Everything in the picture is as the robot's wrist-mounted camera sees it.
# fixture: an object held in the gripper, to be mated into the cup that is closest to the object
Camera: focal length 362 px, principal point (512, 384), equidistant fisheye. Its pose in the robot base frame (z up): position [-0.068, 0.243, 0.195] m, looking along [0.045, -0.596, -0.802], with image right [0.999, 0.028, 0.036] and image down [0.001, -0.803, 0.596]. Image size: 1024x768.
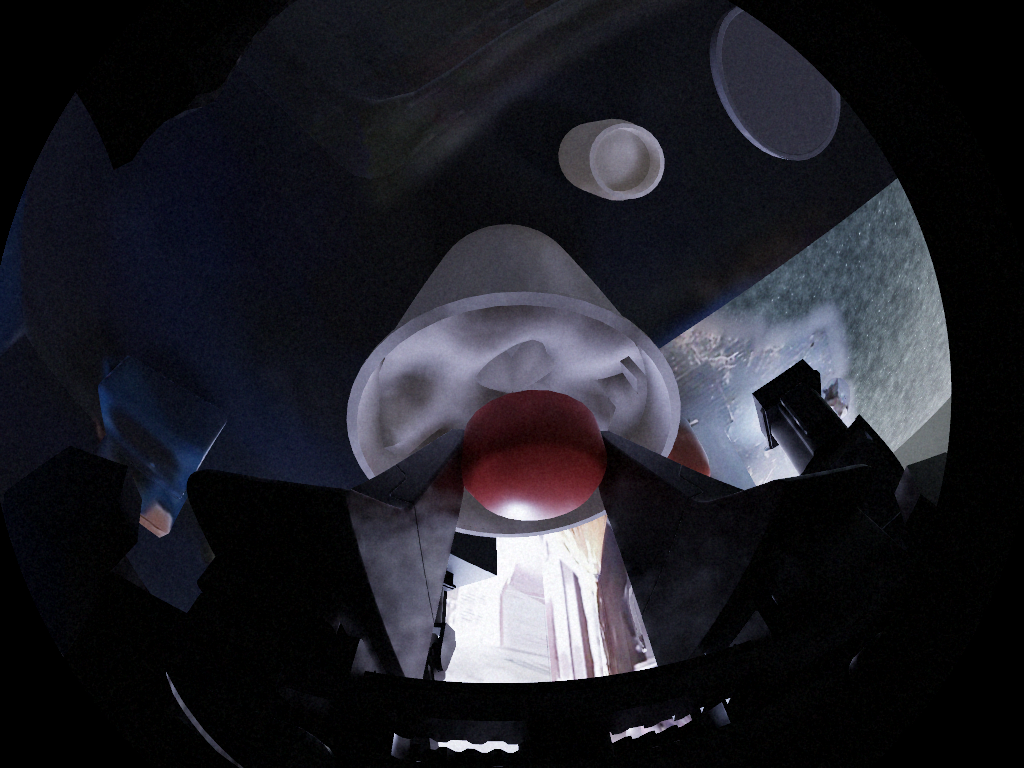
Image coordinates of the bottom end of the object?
(531, 443)

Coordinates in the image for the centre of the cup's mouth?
(516, 454)

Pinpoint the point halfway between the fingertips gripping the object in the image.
(524, 446)

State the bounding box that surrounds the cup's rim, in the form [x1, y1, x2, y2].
[357, 305, 670, 533]

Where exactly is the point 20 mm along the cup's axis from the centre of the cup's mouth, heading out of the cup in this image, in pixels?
(519, 504)

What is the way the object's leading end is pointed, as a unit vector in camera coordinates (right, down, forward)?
[-0.03, -0.61, 0.79]

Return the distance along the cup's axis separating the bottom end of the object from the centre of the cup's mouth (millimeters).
4 mm

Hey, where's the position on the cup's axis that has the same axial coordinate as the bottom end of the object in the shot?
(516, 462)

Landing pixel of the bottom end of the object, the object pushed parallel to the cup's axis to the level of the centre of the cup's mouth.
(530, 435)

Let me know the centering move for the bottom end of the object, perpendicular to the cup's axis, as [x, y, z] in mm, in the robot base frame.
[-4.3, -8.9, 0.0]

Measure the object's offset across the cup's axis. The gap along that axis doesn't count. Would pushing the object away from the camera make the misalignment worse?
No

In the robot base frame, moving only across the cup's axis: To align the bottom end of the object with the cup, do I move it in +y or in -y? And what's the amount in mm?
-y, 9 mm

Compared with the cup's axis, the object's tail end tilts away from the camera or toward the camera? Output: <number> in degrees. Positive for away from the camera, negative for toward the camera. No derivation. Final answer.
1
